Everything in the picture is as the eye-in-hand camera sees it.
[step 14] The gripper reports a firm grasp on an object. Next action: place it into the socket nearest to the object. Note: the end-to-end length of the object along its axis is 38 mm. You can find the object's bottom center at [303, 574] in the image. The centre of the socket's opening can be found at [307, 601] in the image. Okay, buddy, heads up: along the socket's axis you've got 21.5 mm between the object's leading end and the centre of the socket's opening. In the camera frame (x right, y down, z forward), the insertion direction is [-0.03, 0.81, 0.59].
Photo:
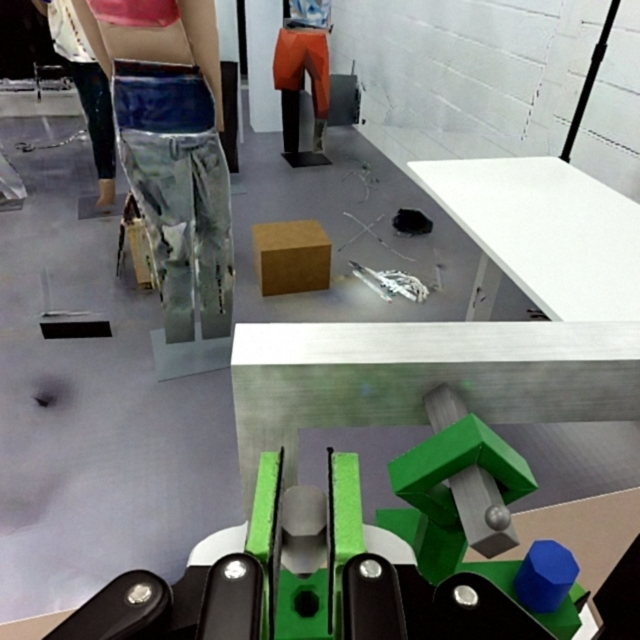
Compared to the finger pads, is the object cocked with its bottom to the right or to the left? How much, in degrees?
0.5 deg right
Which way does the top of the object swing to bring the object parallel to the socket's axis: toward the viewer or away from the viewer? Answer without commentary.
away
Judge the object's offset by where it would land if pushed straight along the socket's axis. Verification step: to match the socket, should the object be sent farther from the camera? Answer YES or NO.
YES
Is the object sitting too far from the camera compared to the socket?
No
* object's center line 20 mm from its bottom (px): [303, 542]
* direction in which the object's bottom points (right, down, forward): [-0.02, 0.79, 0.61]
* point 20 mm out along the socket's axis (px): [308, 572]
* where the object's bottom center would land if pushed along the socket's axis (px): [302, 606]
